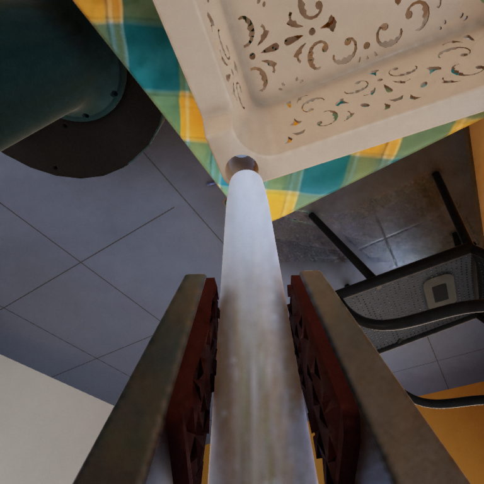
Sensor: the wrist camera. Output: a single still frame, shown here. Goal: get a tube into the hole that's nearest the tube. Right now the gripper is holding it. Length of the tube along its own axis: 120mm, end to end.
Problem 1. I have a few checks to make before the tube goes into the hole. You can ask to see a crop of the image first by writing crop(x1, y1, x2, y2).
crop(150, 130, 310, 290)
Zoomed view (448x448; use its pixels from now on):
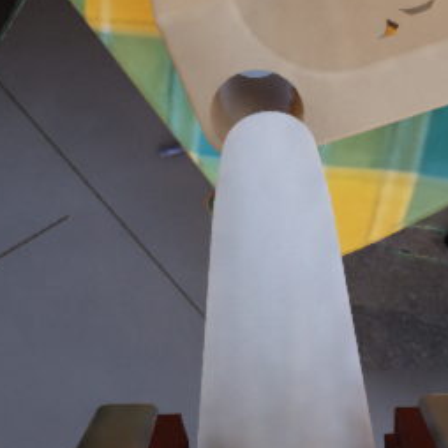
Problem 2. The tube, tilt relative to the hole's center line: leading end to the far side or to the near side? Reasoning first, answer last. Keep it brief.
If it were straight, the tube would be seen about 29° from end-on
It's seen about 27° from end-on
Its back end leans 29 - 27 = 2° to the near side, so its leading end points to the far side
So: far side
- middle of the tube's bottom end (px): [269, 154]
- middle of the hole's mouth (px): [256, 114]
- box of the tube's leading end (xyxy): [221, 110, 317, 196]
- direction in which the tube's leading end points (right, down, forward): [-0.01, -0.61, 0.79]
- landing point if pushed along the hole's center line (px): [268, 113]
